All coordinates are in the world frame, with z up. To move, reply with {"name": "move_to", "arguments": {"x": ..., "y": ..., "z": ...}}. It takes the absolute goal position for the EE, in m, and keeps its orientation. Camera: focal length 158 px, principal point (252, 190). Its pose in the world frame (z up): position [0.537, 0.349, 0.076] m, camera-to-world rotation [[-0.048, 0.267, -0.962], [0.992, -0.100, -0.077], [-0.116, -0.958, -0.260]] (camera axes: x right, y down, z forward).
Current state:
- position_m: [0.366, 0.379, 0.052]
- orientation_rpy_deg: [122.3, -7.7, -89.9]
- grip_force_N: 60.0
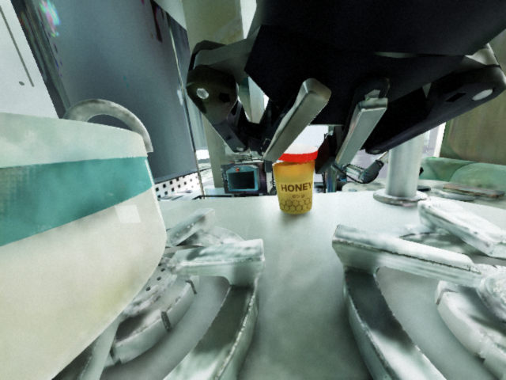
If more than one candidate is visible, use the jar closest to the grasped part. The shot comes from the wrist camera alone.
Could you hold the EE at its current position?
{"name": "move_to", "arguments": {"x": 0.366, "y": 0.379, "z": 0.052}}
